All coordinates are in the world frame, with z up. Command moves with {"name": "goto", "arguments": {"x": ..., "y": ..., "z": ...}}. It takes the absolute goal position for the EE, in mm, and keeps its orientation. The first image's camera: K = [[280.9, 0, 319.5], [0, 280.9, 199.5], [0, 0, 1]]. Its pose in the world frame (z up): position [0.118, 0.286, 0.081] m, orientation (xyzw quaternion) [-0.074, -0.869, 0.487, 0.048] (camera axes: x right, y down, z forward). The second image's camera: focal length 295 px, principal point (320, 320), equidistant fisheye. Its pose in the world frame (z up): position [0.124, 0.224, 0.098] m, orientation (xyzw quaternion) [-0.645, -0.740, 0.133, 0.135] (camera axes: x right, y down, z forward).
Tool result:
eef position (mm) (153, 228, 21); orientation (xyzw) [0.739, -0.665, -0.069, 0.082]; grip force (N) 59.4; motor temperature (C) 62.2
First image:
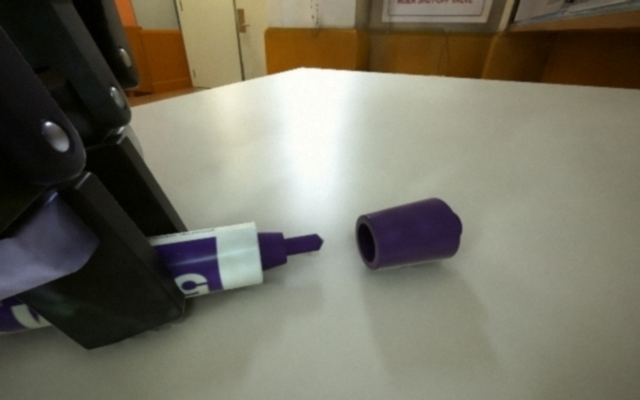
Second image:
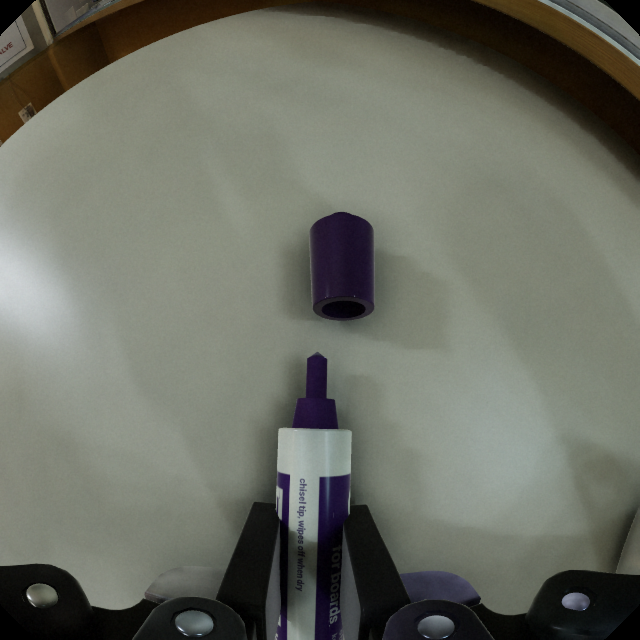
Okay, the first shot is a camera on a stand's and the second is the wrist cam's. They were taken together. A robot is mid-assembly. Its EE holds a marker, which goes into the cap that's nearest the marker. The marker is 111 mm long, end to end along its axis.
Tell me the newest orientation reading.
[0.739, -0.665, -0.069, 0.082]

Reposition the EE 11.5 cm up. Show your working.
Now at (153, 228, 21)
Move by (0, 0, 115)
x: 153 + 0 = 153
y: 228 + 0 = 228
z: 21 + 115 = 136
Final answer: {"name": "goto", "arguments": {"x": 153, "y": 228, "z": 136}}
